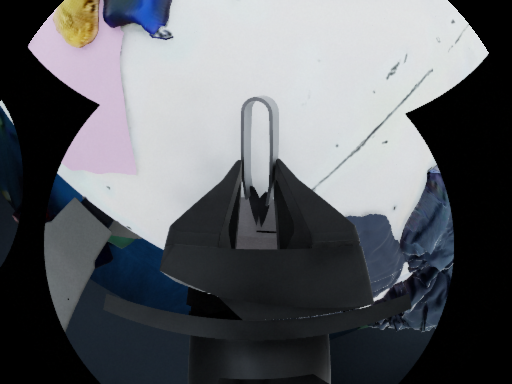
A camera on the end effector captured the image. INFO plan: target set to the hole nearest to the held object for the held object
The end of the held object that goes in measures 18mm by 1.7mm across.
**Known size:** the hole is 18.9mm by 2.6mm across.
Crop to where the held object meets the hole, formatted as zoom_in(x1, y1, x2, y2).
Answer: zoom_in(210, 140, 320, 250)
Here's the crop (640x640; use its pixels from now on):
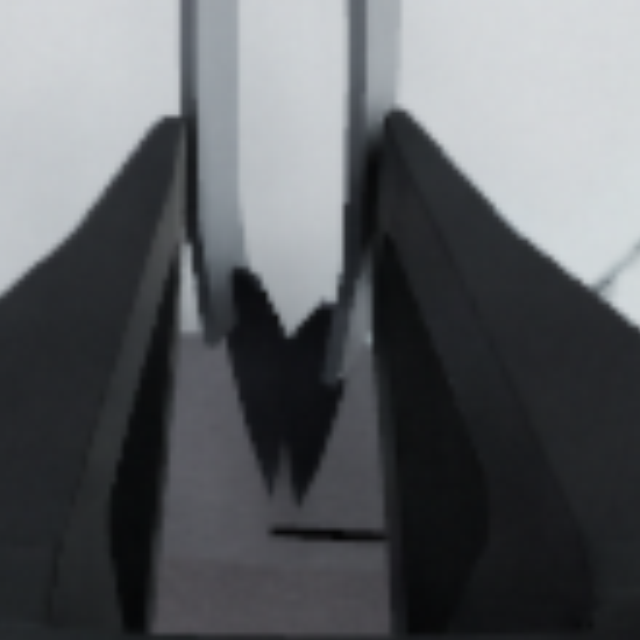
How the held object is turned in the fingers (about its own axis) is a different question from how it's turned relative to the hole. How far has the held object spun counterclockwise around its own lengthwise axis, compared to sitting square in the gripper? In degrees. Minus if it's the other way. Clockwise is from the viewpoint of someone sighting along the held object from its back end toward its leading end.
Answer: -33
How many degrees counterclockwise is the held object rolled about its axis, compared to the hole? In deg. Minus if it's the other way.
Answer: -27
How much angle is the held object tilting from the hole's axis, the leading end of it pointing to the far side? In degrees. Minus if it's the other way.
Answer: 3
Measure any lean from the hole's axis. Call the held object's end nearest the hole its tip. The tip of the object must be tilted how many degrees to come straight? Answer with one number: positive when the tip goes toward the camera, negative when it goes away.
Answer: +3°
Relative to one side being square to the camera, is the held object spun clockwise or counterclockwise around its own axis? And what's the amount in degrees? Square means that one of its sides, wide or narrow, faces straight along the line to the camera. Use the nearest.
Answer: Clockwise, 31°
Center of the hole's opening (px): (331, 534)
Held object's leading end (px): (284, 506)
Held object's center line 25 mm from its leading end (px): (286, 379)
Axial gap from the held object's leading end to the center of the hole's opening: 6.0 mm
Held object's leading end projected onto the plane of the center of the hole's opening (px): (283, 534)
